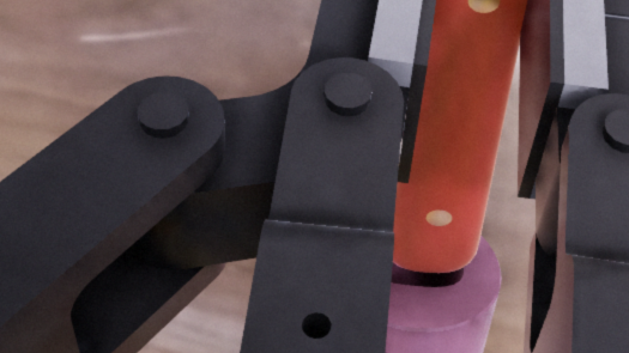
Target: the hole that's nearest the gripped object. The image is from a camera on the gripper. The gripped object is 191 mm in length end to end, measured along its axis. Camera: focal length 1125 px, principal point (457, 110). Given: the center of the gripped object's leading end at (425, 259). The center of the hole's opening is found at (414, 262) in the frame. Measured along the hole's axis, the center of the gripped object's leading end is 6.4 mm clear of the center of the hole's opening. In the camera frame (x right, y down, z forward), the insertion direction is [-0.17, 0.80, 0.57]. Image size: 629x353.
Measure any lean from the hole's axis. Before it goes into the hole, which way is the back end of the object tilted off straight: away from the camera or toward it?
The back end is tilted 11° toward the camera.
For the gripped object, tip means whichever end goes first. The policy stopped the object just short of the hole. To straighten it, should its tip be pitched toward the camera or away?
Its tip should be pitched toward the camera.
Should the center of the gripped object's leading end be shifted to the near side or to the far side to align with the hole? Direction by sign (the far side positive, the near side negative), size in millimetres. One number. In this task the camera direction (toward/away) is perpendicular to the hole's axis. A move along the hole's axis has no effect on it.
5.4
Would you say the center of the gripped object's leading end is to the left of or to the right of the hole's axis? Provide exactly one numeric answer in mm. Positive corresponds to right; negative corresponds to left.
1.9
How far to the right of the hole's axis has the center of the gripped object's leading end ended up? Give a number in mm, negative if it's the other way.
1.9
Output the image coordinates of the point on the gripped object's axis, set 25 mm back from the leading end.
(444, 171)
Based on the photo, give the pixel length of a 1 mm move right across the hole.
5.3
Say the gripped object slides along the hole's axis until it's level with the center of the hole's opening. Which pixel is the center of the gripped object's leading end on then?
(420, 284)
